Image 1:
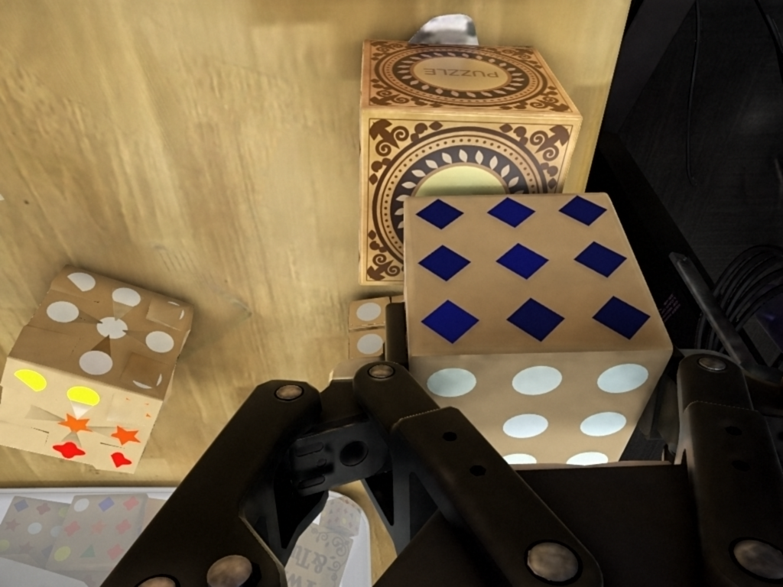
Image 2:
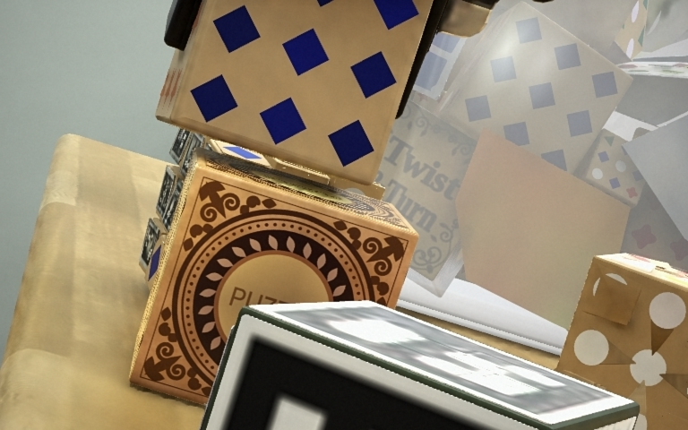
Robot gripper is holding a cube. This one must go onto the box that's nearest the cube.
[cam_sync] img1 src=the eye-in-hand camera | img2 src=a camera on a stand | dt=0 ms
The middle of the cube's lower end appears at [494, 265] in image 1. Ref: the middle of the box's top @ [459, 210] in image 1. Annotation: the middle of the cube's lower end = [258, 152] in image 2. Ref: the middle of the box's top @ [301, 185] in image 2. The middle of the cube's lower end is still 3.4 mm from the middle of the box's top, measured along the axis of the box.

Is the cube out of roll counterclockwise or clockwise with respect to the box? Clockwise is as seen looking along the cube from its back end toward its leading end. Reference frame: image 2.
counterclockwise

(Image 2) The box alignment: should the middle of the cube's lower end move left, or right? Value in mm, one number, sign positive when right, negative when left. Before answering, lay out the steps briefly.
Leading end at [258, 152], box at [301, 185]
Gap along the axis ≈ 3.4 mm
Pushed straight on, it lands at [254, 164]
Its miss has a component of 51.6 px left
Scale that way ≈ 3.76 px/mm
Offset = 51.6 / 3.76 = 13.7 mm
Answer: +13.7

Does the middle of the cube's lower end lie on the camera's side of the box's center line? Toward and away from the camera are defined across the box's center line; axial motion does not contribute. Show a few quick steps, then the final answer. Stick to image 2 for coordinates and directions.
Image 2: leading end at [258, 152], box at [301, 185]
Image 1: leading end at [494, 265], box at [459, 210]
Let g be the gap along the axis, d the offset away from image 2's camera, and s the offset to the right in image 2
s ≈ -13.7 mm
In image 2 it looks 4.9 mm out along the axis: 1.0 g + 0.09 d = 4.9
In image 1 it looks 18.6 mm out along the axis: 0.56 g + 0.77 d - 0.29 s = 18.6
Solving: g = 3.4 mm, d = 16.5 mm
Answer: no

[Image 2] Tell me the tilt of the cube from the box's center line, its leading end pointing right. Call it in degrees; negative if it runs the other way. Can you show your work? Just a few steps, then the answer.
Leading end at [258, 152]
30 mm back along its center line: [292, 46]
If it were straight, that would be at [291, 46]
The difference has a component of 0.5 px right
At about 3.72 px/mm, that's 0.5 / 3.72 = 0.1 mm
Its back end leans asin(0.1 / 30) = 0° that way
Answer: 0

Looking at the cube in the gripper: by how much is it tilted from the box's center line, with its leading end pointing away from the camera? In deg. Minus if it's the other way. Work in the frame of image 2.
-5

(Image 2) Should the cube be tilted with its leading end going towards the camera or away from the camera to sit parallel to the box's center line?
away

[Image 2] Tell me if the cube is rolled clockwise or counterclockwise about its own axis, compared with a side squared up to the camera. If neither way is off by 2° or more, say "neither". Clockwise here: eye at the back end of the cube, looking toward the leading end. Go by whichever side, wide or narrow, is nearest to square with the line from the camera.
counterclockwise
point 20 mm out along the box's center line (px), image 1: [468, 252]
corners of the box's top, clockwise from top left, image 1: [358, 108], [585, 114], [539, 289], [358, 287]
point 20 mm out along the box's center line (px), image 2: [324, 112]
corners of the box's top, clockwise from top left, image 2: [193, 142], [394, 204], [422, 234], [195, 164]
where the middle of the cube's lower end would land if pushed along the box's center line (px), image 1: [493, 258]
